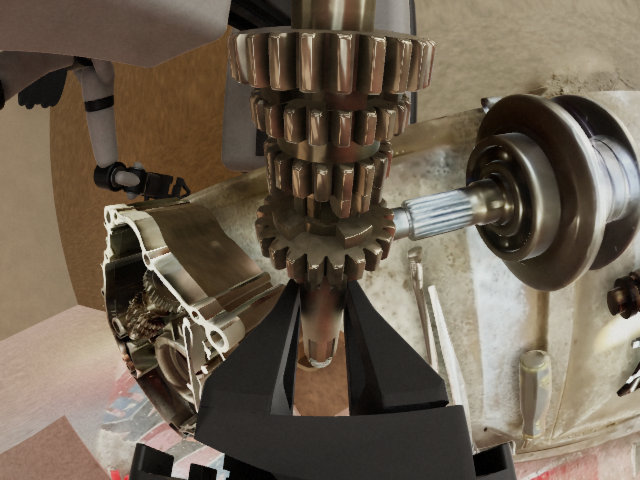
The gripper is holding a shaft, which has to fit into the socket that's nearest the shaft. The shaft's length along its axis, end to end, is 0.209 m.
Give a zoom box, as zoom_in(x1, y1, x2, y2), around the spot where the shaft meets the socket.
zoom_in(260, 290, 370, 400)
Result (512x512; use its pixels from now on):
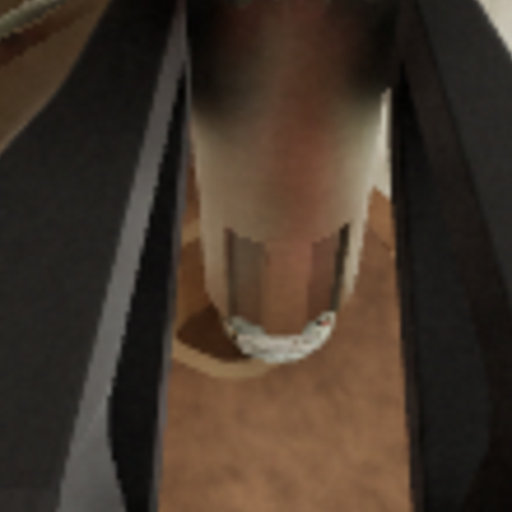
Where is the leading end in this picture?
[277, 311]
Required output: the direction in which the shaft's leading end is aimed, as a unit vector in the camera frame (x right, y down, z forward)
[-0.02, 0.71, 0.70]
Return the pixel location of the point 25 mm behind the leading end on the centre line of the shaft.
[280, 242]
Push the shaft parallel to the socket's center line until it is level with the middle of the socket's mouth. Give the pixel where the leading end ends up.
[277, 316]
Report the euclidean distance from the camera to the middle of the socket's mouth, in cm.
20.6 cm
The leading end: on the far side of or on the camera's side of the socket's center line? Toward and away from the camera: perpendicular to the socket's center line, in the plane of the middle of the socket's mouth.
camera's side
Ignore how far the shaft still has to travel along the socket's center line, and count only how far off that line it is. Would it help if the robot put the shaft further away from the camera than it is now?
Yes
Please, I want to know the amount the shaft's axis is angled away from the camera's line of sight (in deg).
22
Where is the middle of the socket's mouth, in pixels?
[232, 293]
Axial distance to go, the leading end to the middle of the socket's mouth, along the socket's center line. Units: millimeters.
2 mm
